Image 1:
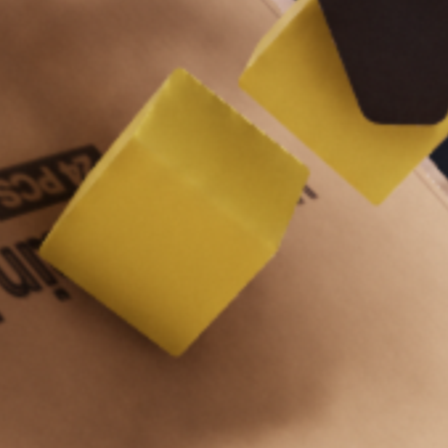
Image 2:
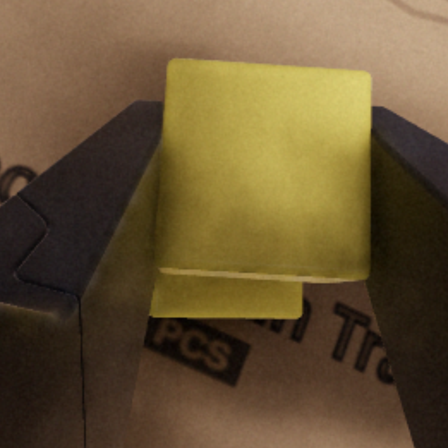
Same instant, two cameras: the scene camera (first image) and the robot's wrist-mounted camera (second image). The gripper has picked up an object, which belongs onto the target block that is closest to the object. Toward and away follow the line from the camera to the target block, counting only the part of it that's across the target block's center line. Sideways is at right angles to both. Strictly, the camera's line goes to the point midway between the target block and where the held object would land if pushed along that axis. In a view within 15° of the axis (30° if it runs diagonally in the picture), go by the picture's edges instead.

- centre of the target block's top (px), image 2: (230, 236)
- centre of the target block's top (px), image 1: (227, 153)
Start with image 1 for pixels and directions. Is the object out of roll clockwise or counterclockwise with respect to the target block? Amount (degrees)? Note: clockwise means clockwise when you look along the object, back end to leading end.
2° clockwise
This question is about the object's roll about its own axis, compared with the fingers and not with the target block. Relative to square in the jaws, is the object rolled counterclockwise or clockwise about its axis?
clockwise
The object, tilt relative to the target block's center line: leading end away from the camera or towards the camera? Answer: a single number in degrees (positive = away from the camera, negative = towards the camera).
-12
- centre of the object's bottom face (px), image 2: (248, 191)
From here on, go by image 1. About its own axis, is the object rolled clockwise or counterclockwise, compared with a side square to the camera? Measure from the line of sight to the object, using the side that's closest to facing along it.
counterclockwise
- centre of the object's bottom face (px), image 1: (313, 124)
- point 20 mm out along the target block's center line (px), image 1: (312, 56)
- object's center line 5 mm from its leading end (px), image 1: (337, 98)
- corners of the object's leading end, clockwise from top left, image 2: (169, 103), (334, 113), (331, 283), (157, 273)
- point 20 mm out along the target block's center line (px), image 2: (270, 234)
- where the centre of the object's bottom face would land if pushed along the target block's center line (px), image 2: (227, 196)
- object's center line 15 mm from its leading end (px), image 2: (258, 176)
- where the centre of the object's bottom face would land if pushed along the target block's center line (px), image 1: (264, 179)
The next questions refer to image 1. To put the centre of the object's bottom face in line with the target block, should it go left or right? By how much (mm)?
6 mm left
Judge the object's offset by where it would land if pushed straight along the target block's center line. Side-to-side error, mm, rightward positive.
6 mm
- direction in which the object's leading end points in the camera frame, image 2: [-0.04, 0.26, 0.97]
